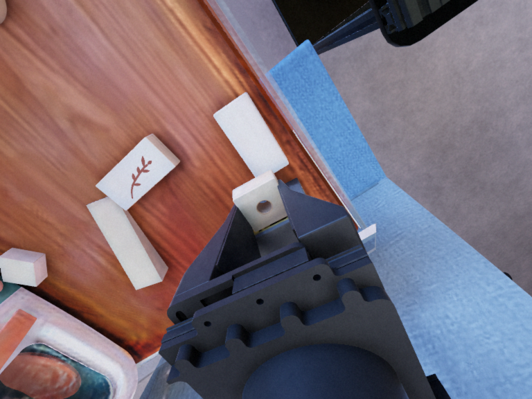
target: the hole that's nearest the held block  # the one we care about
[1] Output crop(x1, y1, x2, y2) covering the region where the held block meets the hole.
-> crop(220, 150, 330, 260)
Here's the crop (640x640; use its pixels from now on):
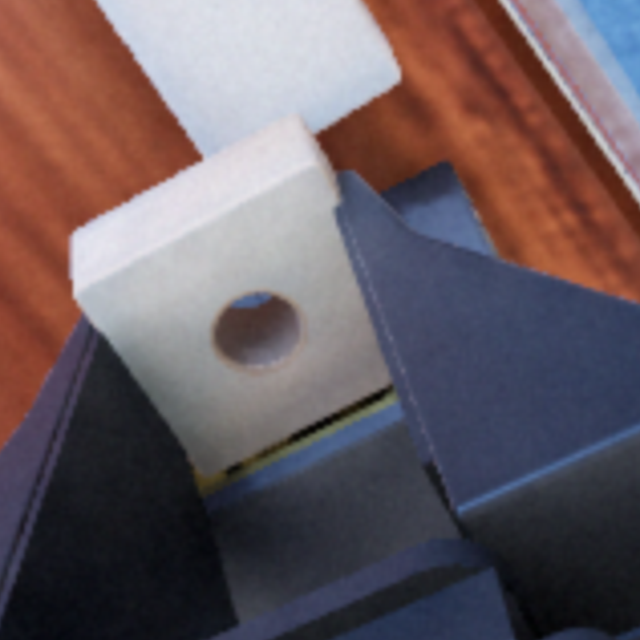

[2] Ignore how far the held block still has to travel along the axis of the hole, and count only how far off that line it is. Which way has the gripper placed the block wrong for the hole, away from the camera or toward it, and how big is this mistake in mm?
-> Toward the camera, 2.9 mm.

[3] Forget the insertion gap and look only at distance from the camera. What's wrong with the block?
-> Too close to the camera.

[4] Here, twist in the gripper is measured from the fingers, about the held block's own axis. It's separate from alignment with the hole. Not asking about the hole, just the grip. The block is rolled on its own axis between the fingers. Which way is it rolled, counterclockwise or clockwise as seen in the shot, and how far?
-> Counterclockwise, 3°

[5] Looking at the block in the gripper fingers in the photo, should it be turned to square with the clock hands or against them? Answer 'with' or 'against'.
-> with

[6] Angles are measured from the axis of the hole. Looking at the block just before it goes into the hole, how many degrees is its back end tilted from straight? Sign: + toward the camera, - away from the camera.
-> +5°

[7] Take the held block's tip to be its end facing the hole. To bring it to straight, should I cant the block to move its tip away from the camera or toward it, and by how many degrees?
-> Tip toward the camera, 5°

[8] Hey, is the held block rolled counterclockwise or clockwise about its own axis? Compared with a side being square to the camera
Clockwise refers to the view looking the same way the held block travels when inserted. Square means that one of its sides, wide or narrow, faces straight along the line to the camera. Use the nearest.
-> clockwise

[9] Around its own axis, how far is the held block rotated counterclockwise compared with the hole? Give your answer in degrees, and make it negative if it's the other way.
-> 3

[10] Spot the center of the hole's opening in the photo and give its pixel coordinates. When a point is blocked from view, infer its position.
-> (260, 420)

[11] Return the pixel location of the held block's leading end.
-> (308, 390)

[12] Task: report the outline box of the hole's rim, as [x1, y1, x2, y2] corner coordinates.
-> [142, 329, 388, 517]

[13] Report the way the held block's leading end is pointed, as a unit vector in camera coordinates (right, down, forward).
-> [0.47, 0.75, 0.47]

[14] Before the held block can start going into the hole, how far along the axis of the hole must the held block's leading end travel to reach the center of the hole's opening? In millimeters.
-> 1.5 mm

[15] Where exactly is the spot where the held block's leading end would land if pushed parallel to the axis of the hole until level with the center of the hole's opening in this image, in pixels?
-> (314, 399)
